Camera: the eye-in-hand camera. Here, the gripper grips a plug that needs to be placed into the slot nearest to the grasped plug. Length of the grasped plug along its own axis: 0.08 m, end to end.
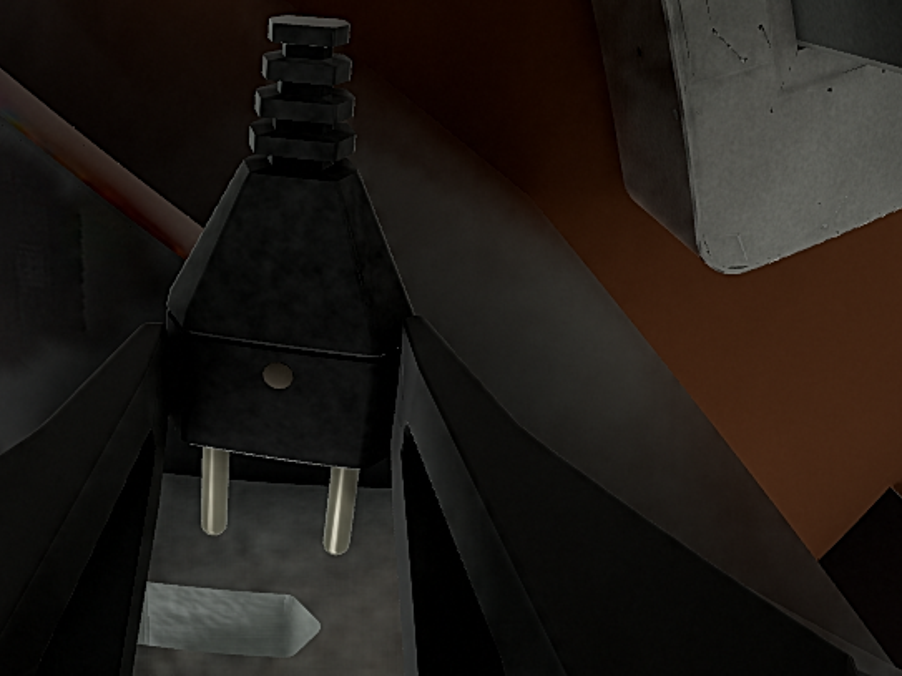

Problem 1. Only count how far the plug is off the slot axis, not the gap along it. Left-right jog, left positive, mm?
8.7 mm
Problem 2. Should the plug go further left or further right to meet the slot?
left
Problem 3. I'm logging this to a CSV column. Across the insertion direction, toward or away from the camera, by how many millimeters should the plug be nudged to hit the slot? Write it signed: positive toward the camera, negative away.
2.0
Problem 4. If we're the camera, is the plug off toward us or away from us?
away from us
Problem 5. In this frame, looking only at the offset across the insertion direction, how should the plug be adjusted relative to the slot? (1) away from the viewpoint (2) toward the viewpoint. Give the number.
2
